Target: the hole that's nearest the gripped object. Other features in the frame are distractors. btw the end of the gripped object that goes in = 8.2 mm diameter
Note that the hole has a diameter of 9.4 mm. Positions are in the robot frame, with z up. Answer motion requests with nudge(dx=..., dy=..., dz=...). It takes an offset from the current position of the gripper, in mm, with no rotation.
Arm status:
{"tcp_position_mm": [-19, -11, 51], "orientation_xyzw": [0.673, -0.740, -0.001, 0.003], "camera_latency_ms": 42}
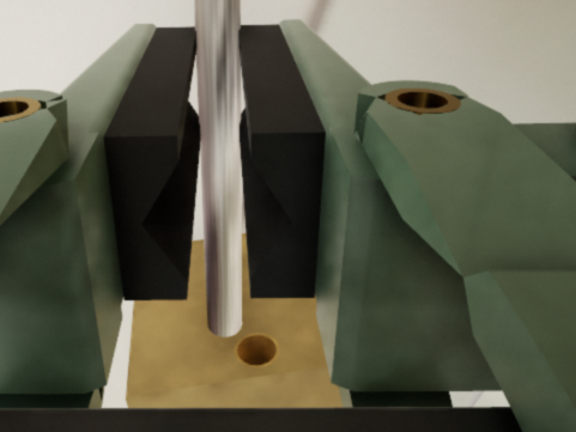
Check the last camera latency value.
42 ms
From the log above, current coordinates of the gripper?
[-19, -11, 51]
